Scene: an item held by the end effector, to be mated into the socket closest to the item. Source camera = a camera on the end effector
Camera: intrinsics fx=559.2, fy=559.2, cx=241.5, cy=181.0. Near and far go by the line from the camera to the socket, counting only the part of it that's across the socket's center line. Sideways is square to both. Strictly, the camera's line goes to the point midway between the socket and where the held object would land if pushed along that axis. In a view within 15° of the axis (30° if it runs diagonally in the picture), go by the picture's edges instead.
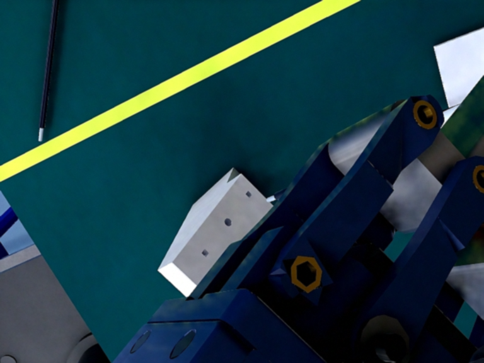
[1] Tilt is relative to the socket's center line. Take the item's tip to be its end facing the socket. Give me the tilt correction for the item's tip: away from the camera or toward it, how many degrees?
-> Toward the camera, 10°
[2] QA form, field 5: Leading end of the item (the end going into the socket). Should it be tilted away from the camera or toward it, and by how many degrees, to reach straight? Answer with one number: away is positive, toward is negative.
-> -10°
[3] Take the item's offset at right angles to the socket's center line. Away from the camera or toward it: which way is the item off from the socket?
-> away
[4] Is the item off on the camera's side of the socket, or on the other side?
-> the other side
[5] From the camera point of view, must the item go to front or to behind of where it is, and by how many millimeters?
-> To front, 4.7 mm
